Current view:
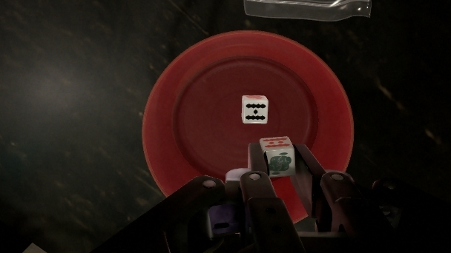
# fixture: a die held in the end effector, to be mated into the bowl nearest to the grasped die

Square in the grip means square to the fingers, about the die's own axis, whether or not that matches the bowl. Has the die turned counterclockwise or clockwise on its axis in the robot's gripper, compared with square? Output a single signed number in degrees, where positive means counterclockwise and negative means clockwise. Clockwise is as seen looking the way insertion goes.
8
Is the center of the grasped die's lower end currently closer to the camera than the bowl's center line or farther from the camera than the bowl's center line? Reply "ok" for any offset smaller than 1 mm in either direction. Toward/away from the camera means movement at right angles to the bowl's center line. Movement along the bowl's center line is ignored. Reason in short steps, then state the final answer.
Leading end at x=274, y=150, bowl at x=246, y=140
Gap along the axis ≈ 4.5 mm
Pushed straight in, it lands at x=273, y=147
Its miss has a component of 14.2 px farther from the camera
Scale that way ≈ 1.69 px/mm
Offset = 14.2 / 1.69 = 8.4 mm
=> Farther
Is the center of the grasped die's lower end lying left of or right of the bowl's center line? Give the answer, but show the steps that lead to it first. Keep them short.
Leading end at x=274, y=150, bowl at x=246, y=140
Gap along the axis ≈ 4.5 mm
Pushed straight in, it lands at x=273, y=147
Its miss has a component of 23.6 px right
Scale that way ≈ 1.78 px/mm
Offset = 23.6 / 1.78 = 13.3 mm
=> Right
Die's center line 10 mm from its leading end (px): x=277, y=157
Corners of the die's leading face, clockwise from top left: x=259, y=138, x=288, y=134, x=290, y=161, x=261, y=164
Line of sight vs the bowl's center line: 17°
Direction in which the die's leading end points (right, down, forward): [-0.01, -0.32, 0.95]
